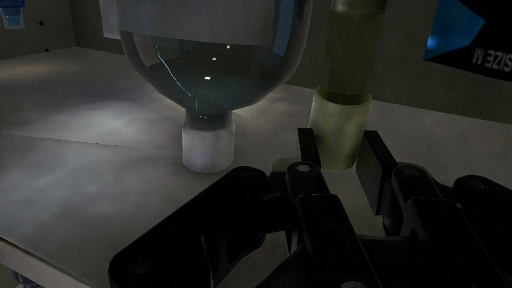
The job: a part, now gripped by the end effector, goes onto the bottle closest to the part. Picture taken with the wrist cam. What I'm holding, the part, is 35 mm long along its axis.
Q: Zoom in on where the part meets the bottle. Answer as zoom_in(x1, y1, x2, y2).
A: zoom_in(280, 50, 410, 180)
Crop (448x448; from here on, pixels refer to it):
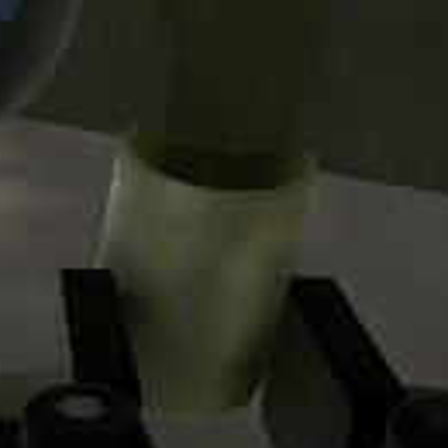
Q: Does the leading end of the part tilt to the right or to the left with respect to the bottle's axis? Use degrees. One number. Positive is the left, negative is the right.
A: -1.7
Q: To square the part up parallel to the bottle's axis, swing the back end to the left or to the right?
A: Right
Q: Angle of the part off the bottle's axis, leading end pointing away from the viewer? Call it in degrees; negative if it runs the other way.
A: -8.9
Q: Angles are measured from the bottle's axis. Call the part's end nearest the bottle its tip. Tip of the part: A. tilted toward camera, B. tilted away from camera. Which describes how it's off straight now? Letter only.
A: A
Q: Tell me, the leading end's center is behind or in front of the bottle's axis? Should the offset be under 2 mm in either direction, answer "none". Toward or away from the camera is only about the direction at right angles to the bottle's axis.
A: none
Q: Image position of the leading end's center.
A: (219, 149)
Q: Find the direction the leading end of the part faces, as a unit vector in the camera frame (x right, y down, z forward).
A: [0.04, -0.82, -0.57]
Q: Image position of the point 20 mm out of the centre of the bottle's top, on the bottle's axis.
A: (198, 277)
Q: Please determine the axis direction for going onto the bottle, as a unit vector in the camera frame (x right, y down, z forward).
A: [0.05, -0.90, -0.43]
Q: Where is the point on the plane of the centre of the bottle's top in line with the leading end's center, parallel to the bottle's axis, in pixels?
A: (222, 128)
